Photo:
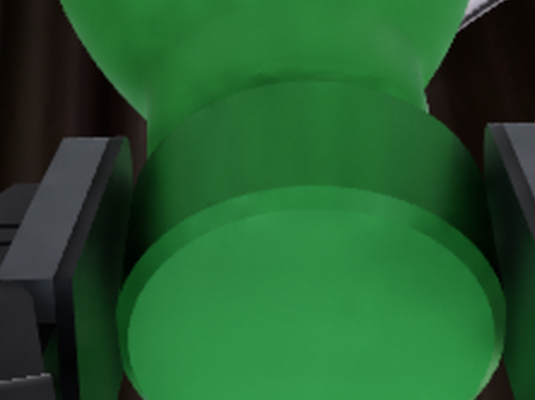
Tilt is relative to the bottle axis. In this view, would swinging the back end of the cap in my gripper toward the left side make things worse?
Yes

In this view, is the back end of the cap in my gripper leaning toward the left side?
Yes

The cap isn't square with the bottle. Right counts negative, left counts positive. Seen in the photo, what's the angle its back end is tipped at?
4°

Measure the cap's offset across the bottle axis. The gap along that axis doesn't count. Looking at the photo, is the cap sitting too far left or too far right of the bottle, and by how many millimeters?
Too far right, 1.2 mm

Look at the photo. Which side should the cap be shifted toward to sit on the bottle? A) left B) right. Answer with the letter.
A

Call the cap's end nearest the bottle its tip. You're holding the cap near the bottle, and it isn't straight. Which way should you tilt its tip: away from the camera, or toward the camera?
toward

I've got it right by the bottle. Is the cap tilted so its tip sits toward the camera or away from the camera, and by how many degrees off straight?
Tip away from the camera, 8°

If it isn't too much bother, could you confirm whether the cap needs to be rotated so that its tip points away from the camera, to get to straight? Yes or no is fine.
No

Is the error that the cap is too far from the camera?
No

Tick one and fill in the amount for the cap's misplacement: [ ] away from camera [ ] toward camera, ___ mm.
Toward camera, 1.7 mm
